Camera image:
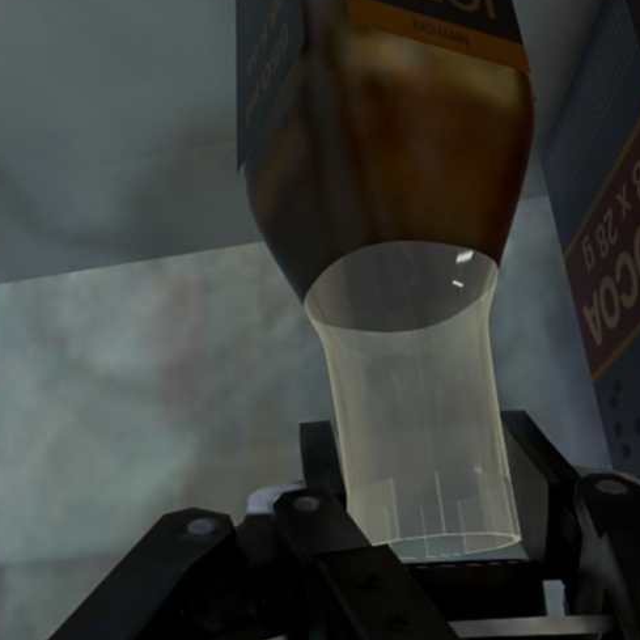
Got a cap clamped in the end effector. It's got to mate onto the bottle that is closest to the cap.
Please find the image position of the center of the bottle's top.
(435, 547)

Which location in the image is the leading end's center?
(435, 563)

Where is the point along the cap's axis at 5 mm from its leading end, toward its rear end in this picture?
(437, 588)

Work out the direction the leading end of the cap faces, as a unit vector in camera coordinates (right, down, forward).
[-0.05, -0.97, 0.23]

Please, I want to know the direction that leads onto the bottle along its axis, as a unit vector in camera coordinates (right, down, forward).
[-0.06, -0.93, 0.36]

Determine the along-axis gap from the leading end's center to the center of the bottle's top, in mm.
3 mm

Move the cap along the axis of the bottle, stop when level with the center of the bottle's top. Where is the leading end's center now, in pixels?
(432, 546)

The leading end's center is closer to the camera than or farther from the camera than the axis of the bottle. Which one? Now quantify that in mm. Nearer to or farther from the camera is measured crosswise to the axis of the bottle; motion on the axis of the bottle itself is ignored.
Can't tell exactly from this view: probably between 9 mm closer and 1 mm farther. I'd look again from closer, or from another side.

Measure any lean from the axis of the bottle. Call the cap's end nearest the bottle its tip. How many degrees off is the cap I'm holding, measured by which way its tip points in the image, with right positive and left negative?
2°

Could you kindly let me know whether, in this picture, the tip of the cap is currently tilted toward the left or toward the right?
The tip is tilted toward the right.

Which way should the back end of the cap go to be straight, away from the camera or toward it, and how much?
Toward the camera, 8 degrees.

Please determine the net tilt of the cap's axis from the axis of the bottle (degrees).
8°
